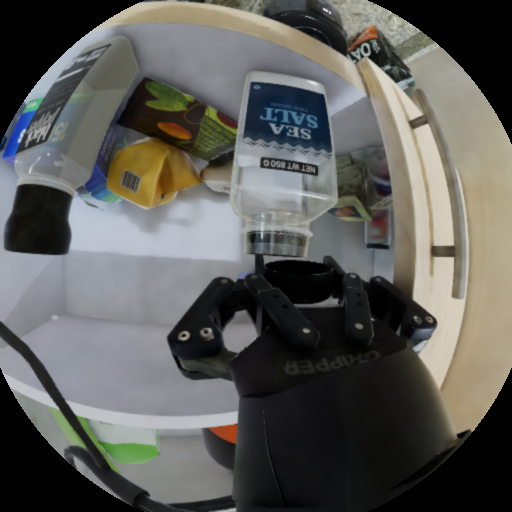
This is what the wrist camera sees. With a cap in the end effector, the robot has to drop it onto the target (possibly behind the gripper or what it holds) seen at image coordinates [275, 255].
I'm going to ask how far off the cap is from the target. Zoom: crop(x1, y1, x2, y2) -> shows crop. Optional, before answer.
crop(220, 190, 390, 360)
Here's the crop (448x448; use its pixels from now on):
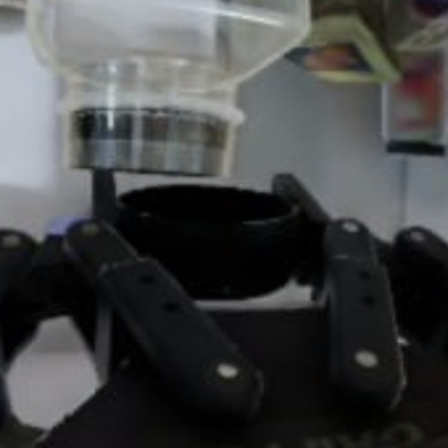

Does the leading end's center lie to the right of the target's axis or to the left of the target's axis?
right

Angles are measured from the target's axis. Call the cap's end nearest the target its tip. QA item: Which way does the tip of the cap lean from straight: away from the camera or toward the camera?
The tip leans 10° toward the camera.
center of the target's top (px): (146, 172)
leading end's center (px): (206, 201)
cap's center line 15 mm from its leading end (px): (203, 250)
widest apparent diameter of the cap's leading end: 187 px
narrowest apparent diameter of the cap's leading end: 40 px
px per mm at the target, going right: 3.4
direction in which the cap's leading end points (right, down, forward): [0.01, -0.99, -0.16]
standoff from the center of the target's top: 7 mm
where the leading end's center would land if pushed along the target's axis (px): (208, 176)
